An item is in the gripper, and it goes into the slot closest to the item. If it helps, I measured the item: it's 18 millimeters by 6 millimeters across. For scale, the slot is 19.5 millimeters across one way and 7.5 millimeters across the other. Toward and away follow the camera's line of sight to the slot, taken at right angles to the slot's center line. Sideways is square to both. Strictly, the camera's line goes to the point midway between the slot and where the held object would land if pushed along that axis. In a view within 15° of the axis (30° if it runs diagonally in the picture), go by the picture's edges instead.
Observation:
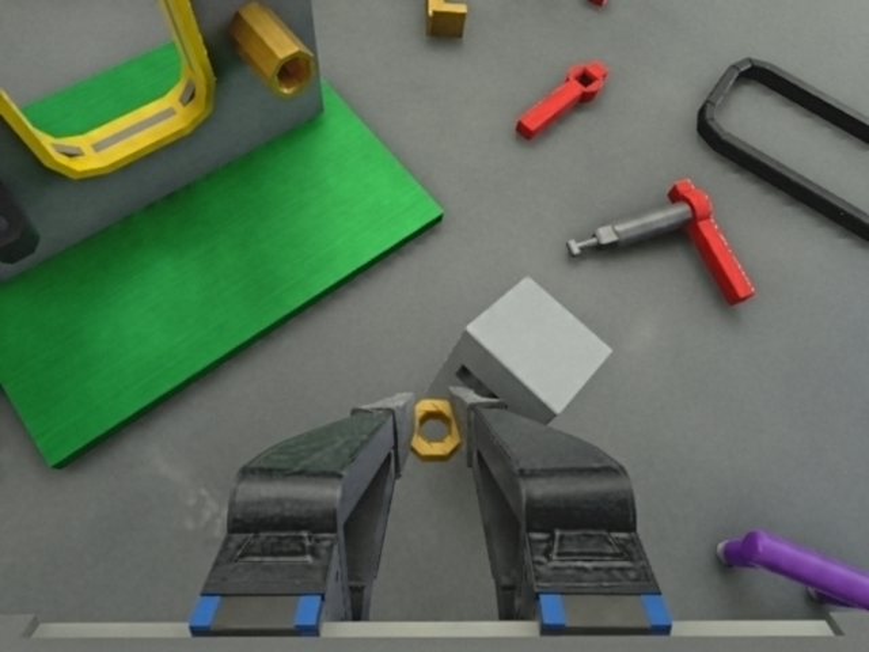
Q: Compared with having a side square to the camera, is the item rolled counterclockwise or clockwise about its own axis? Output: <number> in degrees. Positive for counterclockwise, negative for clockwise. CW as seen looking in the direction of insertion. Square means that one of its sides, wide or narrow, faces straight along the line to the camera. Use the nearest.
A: 17
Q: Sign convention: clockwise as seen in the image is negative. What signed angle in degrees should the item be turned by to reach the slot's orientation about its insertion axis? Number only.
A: -12
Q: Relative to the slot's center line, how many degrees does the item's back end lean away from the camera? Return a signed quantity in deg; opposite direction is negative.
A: 13
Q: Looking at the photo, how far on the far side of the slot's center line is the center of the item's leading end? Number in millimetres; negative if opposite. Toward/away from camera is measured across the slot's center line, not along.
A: 3
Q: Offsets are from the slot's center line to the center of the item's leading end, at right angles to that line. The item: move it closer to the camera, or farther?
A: Closer
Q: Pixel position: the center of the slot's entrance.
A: [480, 390]
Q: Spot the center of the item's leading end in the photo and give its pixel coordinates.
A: [454, 410]
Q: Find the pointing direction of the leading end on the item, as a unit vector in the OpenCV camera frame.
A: [0.70, -0.60, 0.39]
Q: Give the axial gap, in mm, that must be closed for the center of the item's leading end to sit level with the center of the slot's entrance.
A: 10 mm
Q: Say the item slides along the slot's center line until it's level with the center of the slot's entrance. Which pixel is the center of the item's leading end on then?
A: [474, 391]
